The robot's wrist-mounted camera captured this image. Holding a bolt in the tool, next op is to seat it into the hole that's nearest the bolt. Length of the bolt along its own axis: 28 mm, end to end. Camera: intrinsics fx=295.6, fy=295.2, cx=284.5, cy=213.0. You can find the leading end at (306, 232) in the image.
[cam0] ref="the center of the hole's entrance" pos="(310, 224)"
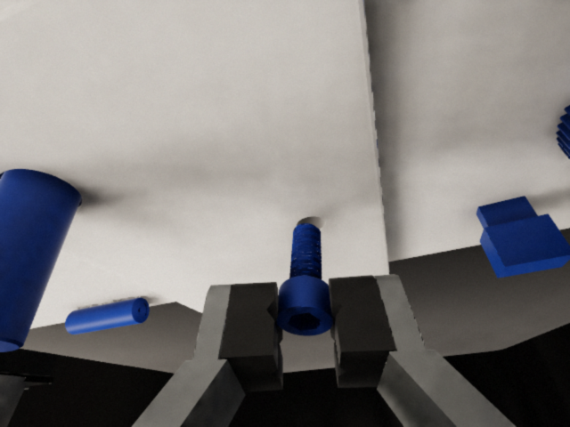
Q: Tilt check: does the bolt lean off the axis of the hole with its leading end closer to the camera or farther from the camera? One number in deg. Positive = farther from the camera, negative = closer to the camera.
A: 17

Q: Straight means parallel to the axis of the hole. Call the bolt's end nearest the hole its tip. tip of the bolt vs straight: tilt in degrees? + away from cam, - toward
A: +17°

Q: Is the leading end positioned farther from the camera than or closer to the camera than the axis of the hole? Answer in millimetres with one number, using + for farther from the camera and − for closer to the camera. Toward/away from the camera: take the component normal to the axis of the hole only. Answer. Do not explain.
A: -7.0

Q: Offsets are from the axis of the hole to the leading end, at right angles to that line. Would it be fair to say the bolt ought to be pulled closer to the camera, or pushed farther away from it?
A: pushed

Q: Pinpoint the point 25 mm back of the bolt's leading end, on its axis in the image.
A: (304, 309)

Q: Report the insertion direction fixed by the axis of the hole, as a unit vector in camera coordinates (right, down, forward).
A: [-0.07, -0.83, 0.56]

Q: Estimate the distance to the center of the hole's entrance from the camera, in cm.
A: 9.6 cm

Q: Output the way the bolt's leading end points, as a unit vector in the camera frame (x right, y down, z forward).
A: [0.07, -0.65, 0.76]

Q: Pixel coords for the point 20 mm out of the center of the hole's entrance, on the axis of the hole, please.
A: (319, 283)

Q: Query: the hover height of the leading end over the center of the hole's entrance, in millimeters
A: 6.8 mm

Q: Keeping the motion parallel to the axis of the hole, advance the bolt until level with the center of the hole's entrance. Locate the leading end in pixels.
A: (304, 213)
